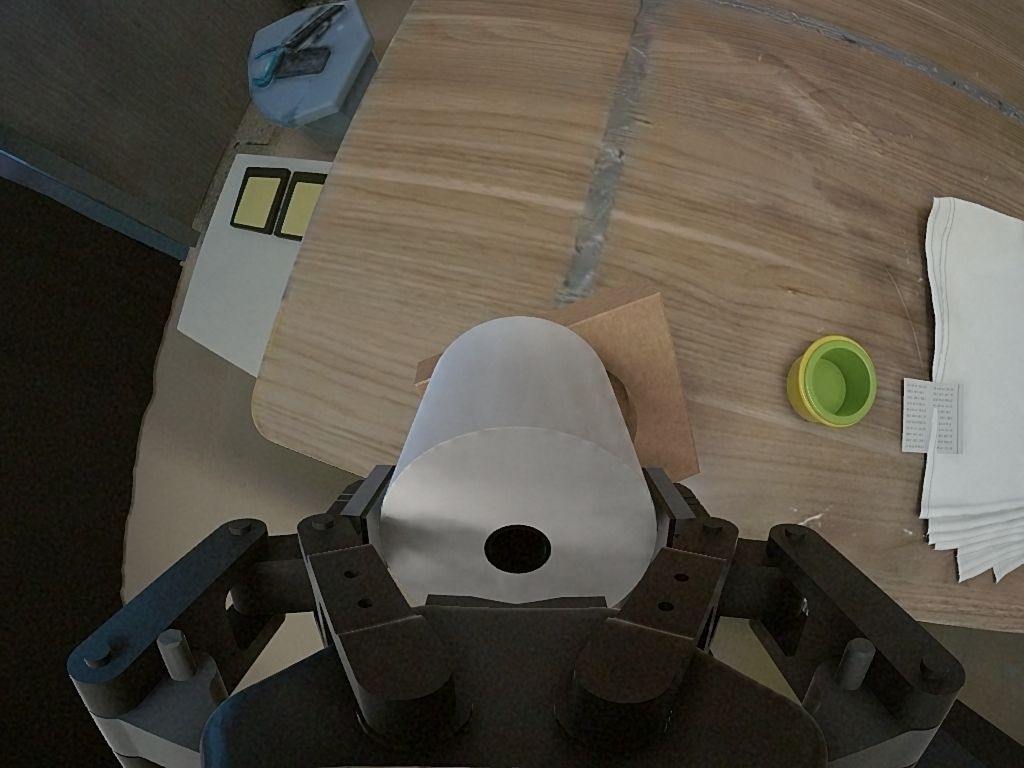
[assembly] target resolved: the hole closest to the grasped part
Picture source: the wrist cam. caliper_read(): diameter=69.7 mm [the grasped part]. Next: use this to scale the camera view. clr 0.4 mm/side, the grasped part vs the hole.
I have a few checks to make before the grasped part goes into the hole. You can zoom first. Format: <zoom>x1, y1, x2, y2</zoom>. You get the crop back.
<zoom>340, 80, 890, 630</zoom>
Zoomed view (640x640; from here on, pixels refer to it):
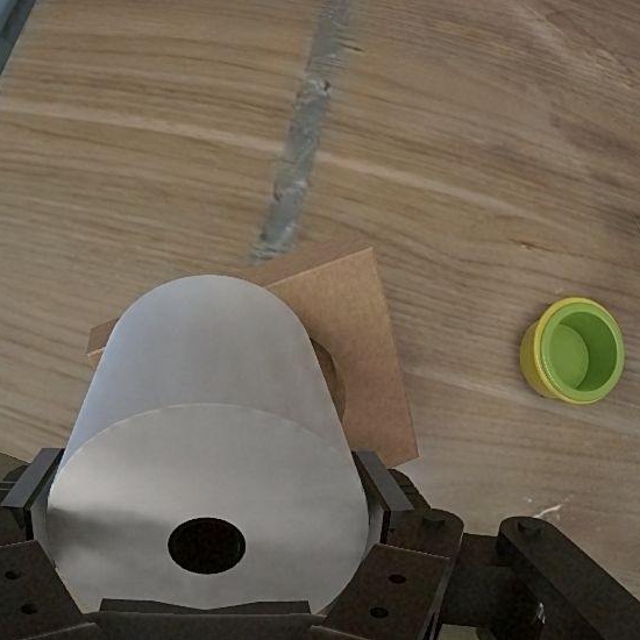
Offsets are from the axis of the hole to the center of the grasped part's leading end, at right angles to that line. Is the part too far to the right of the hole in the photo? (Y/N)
N
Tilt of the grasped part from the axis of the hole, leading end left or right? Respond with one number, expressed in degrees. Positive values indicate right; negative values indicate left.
6
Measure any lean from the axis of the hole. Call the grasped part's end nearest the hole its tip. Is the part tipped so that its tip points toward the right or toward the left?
Its tip points toward the right.
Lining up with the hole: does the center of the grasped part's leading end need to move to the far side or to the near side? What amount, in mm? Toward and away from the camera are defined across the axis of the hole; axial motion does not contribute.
Far side, 35.6 mm
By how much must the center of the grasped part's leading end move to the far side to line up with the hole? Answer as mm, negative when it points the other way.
35.6
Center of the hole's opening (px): (261, 410)
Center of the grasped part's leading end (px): (209, 377)
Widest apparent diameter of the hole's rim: 177 px
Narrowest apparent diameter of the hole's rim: 151 px
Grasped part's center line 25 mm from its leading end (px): (208, 415)
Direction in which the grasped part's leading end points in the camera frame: [0.02, -0.41, 0.91]
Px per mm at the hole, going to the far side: 2.1
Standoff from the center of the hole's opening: 28.2 mm
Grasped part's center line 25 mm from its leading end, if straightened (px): (218, 415)
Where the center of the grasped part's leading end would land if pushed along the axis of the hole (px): (200, 343)
